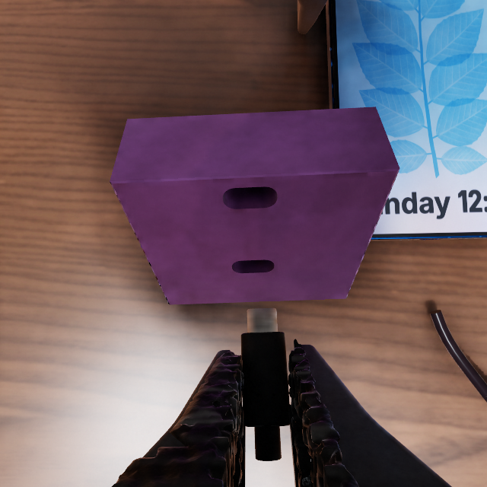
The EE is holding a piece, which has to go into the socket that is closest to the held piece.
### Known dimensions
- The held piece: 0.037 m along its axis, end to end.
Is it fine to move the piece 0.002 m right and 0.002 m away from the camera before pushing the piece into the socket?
Not yet. That move goes the wrong way. Swing the piece's back end 15 degrees towards the camera, pivoting on its leading end. Move the piece 0.002 m left and 0.002 m away from the camera. Then push it straight in.
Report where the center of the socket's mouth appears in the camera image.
x=253, y=266
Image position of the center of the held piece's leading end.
x=261, y=309
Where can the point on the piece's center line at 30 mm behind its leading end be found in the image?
x=267, y=428
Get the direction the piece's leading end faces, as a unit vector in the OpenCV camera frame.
[-0.03, -0.93, 0.36]
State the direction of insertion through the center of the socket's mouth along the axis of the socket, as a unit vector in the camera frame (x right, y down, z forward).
[-0.02, -0.81, 0.58]
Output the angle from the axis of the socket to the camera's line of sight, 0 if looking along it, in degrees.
58 degrees
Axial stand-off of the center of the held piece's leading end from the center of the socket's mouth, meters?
0.015 m
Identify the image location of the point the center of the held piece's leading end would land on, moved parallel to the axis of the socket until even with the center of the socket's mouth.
x=259, y=263
